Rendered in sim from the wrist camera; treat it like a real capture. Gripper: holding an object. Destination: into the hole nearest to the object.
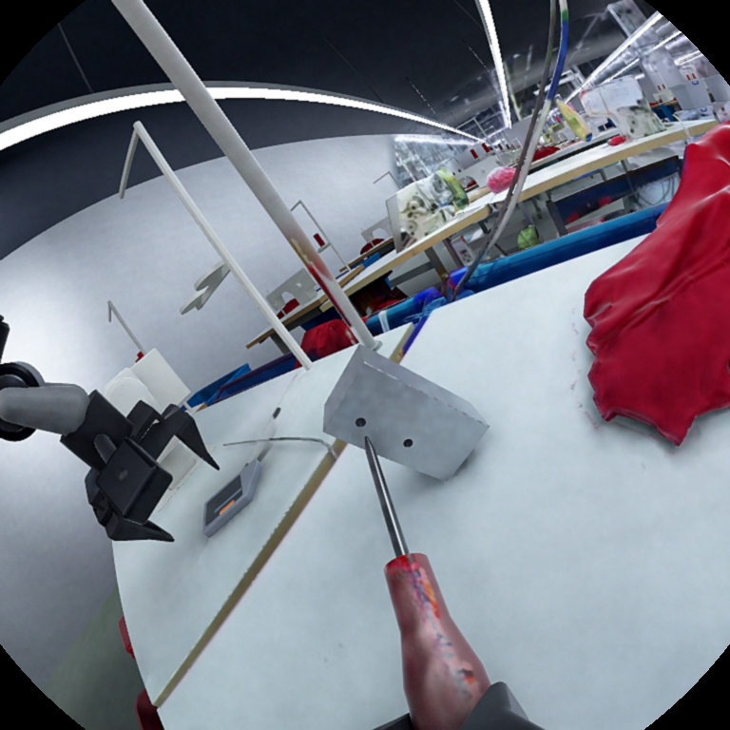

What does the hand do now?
Swing the object's rear end 4 degrees left and 3 degrees towards the camera, pivoting on its leading end. Shift the object 1.6 mm left and 8.0 mm towards the camera. Then push it straight in.
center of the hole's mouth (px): (360, 422)
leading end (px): (366, 437)
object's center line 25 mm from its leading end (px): (375, 469)
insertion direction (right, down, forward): [-0.09, -0.33, 0.94]
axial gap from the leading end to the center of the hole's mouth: 2.2 mm
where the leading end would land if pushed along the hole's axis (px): (365, 435)
